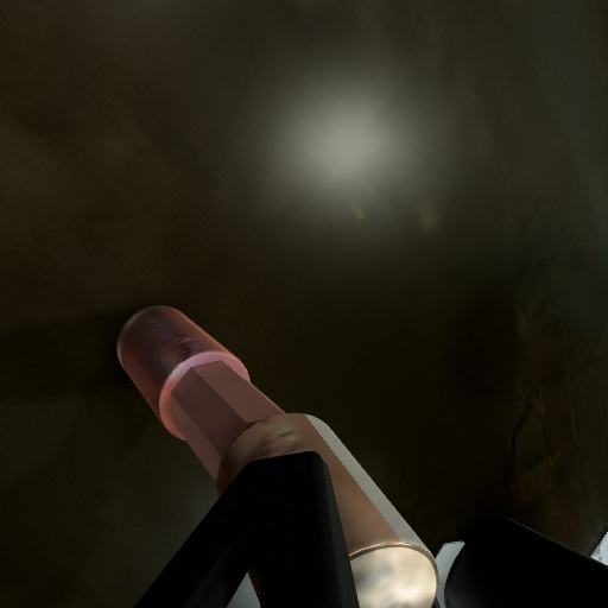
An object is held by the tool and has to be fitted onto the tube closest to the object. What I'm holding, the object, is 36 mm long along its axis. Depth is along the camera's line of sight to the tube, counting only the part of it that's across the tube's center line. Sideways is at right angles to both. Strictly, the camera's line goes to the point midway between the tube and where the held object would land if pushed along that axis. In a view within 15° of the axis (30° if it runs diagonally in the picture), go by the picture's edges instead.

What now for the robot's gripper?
Swing the object's tail end 8.8° to the right, pivoting on its leading end. Then push it straight on.
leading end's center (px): [278, 468]
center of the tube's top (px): [266, 460]
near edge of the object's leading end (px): [243, 430]
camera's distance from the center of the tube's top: 11.7 cm
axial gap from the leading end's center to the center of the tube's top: 4.4 mm
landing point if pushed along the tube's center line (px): [268, 457]
